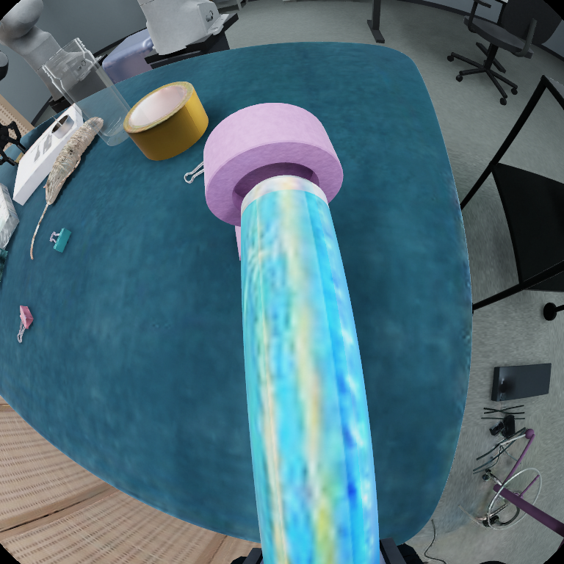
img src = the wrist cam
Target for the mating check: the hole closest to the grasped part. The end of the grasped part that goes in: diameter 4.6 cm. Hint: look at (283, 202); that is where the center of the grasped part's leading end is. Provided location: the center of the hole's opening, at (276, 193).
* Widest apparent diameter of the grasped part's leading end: 76 px
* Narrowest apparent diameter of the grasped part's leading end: 52 px
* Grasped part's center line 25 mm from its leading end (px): (288, 239)
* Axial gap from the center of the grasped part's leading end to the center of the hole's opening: 9.3 mm
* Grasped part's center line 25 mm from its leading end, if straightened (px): (293, 242)
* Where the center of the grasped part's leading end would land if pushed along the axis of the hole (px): (280, 189)

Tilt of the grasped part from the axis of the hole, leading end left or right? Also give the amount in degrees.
5 degrees right

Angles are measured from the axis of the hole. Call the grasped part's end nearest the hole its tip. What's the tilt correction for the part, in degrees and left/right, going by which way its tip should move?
5° left

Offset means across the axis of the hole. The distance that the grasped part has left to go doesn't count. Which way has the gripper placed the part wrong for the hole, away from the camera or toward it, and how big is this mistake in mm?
Toward the camera, 2.5 mm.

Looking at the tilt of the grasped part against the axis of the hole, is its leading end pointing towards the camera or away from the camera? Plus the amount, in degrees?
10 degrees away

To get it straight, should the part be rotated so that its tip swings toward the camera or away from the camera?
Toward the camera
